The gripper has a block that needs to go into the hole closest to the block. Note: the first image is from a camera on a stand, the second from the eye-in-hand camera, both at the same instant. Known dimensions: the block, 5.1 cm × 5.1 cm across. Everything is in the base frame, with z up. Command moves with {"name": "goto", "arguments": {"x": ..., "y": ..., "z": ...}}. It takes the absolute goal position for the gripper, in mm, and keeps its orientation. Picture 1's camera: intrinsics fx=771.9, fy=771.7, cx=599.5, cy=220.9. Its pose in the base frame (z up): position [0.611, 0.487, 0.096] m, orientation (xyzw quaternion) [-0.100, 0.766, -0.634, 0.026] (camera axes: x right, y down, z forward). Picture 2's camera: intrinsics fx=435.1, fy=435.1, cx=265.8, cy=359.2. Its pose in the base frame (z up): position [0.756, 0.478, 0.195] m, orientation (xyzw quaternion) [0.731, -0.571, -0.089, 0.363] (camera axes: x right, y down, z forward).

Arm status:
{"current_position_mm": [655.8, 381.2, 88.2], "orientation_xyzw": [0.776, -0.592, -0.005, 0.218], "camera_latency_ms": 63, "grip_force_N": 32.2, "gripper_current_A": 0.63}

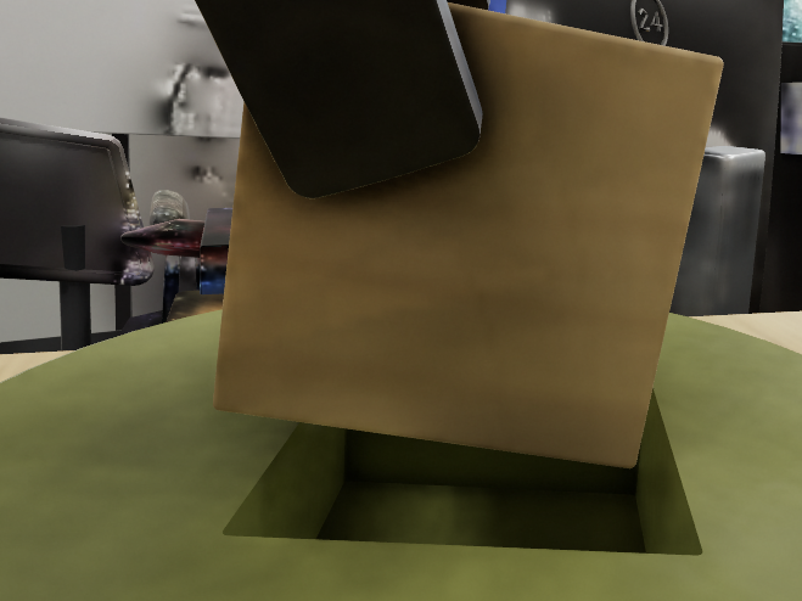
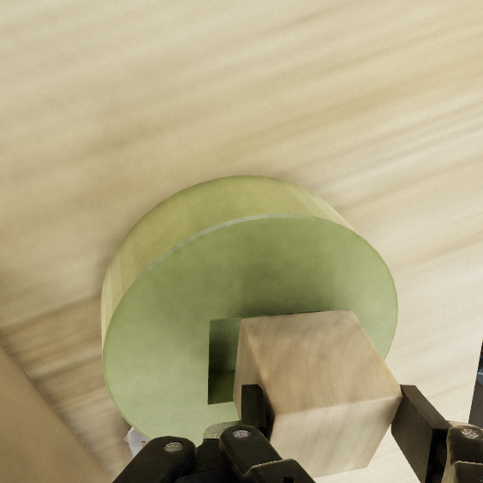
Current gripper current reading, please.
0.63 A

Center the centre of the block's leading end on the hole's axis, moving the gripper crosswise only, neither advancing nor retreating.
{"name": "goto", "arguments": {"x": 646.9, "y": 390.1, "z": 88.2}}

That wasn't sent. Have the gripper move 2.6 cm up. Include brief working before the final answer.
Now at [655.8, 381.2, 88.2]
Move by [0.0, 0.0, 26.0]
x: 655.8 + 0.0 = 655.8
y: 381.2 + 0.0 = 381.2
z: 88.2 + 26.0 = 114.2
Final answer: {"name": "goto", "arguments": {"x": 655.8, "y": 381.2, "z": 114.2}}
